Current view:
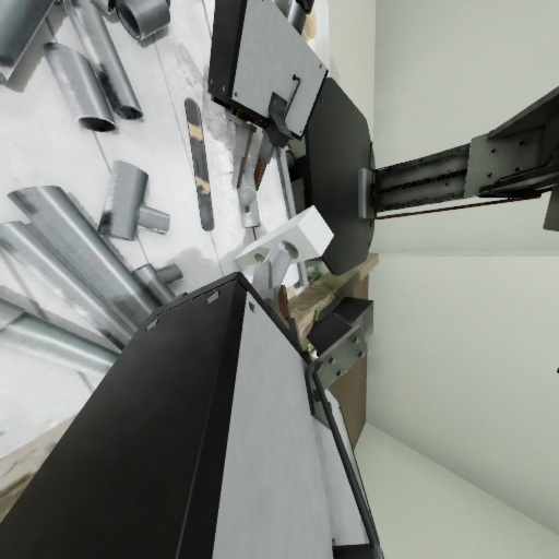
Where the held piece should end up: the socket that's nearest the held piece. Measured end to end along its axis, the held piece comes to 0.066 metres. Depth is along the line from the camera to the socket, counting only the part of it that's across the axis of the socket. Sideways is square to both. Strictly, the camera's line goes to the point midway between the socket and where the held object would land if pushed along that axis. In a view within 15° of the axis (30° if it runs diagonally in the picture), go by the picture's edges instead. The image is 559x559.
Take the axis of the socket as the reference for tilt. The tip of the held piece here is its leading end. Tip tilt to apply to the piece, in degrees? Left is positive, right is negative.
-8°
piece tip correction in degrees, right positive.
8
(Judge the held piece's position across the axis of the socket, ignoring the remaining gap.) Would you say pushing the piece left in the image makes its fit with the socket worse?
Yes
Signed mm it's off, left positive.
2.4 mm
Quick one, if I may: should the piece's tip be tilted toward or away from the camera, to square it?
Toward
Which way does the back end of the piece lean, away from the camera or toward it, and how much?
Toward the camera, 13 degrees.
